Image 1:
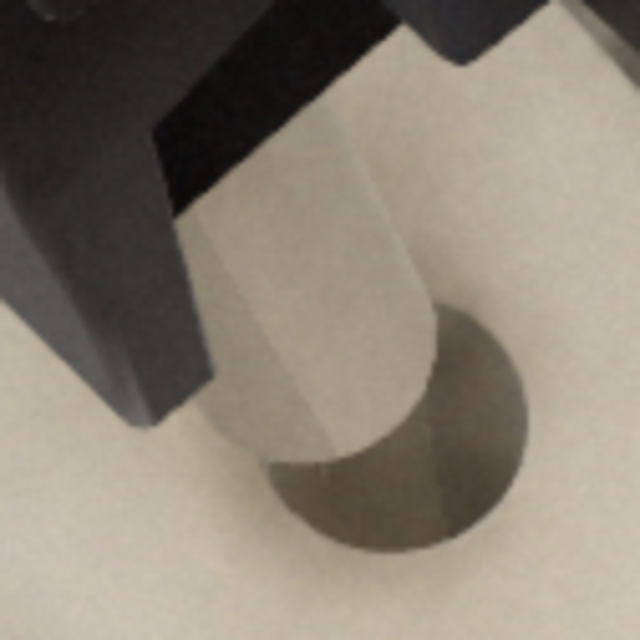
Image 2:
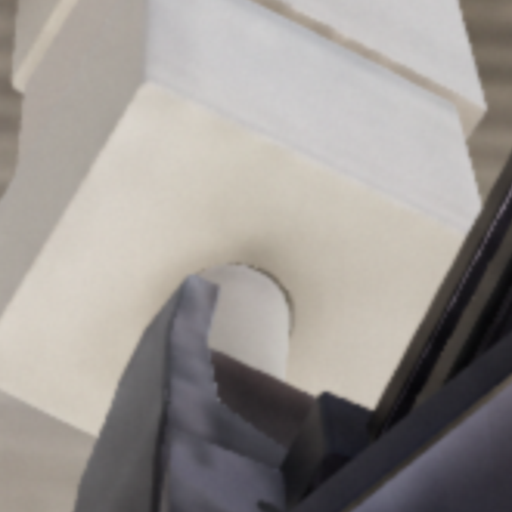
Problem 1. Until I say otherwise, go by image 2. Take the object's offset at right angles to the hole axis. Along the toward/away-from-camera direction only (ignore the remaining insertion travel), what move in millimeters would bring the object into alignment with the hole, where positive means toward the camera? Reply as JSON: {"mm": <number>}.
{"mm": -2.5}
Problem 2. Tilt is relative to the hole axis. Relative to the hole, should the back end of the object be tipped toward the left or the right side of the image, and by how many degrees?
Toward the right side, 4 degrees
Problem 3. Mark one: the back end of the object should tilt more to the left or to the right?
right
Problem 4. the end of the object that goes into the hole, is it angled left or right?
right
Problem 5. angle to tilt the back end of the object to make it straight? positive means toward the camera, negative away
-6°
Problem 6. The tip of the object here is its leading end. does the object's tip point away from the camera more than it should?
yes
